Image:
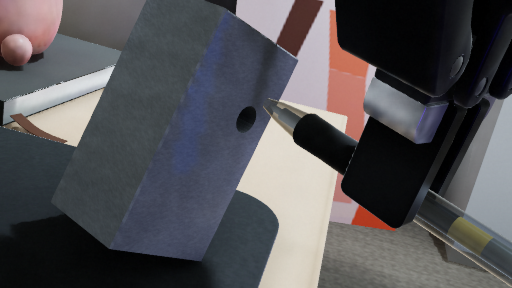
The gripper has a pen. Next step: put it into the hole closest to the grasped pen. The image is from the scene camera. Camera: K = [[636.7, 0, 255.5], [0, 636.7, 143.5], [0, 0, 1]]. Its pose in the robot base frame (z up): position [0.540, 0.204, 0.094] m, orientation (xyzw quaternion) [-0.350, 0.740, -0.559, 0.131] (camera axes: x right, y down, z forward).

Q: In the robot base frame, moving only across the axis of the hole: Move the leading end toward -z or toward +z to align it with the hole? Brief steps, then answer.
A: Move toward the bottom of the picture ≈ 7.9 mm, along [0.00, 0.37, -0.93]
Move further from the camera ≈ 3.0 mm, along [0.00, -0.93, -0.37]
z: 7.9 × -0.93 + 3.0 × -0.37 = -8.5 mm
So: -z

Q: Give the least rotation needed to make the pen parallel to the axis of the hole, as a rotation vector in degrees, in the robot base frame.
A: [0, 8, 0]

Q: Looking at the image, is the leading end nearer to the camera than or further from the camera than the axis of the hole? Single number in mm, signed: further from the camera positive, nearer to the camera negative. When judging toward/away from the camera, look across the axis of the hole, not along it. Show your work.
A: Leading end at (266, 103), hole at (246, 119)
Gap along the axis ≈ 7.0 mm
Pushed straight in, it lands at (251, 96)
Its miss has a component of 5.4 px nearer to the camera
Scale that way ≈ 1.82 px/mm
Offset = 5.4 / 1.82 = 3.0 mm
So: -3.0

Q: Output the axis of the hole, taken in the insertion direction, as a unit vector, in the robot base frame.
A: [1.00, 0.00, 0.00]

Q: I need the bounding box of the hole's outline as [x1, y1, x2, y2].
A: [236, 106, 256, 132]

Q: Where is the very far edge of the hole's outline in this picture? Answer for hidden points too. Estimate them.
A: (254, 123)

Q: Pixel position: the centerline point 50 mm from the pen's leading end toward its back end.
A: (387, 182)

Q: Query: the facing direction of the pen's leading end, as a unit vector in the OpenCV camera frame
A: [-0.69, -0.49, 0.54]

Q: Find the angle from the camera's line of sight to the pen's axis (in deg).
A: 56 degrees

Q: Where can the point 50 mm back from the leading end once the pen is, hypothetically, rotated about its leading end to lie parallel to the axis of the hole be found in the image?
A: (395, 162)
